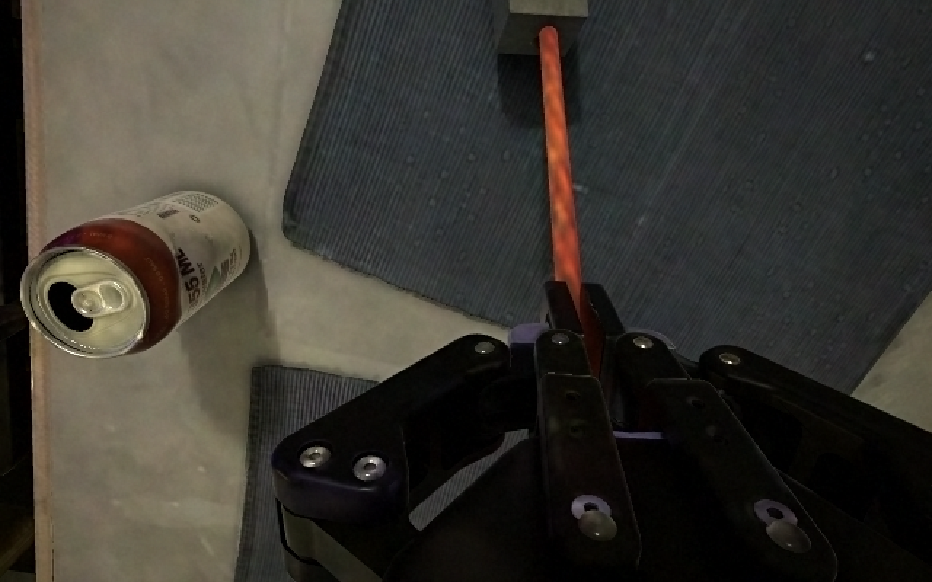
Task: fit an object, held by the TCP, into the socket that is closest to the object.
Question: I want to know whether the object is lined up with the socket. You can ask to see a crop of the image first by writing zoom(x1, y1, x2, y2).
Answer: zoom(460, 0, 610, 150)
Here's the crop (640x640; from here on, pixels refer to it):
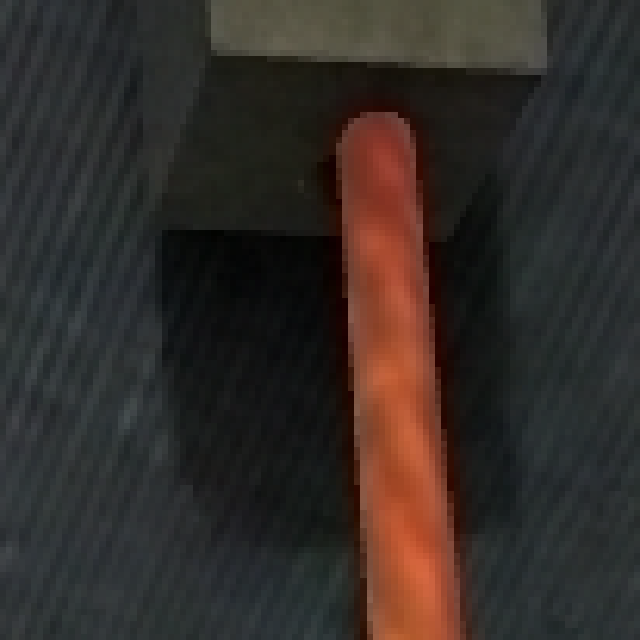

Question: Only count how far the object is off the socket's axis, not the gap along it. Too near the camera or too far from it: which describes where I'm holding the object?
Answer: Too near the camera.

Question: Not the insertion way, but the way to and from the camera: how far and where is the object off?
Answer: 16.6 mm too close to the camera

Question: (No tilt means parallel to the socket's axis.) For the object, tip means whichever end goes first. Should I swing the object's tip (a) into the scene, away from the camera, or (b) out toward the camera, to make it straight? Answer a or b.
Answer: b

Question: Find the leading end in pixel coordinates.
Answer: (375, 144)

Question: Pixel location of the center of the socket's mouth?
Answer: (346, 180)

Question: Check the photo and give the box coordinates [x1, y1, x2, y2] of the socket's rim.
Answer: [300, 152, 392, 208]

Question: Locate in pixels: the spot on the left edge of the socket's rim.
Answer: (300, 187)

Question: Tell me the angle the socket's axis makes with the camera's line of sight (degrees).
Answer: 58

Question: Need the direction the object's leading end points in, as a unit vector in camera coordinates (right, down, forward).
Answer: [0.04, -0.83, 0.55]

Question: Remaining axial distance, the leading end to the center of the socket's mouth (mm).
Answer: 6.7 mm

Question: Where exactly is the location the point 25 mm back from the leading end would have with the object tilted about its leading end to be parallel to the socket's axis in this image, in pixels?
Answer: (389, 348)

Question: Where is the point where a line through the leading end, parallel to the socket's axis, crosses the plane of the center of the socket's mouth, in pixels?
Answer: (371, 91)
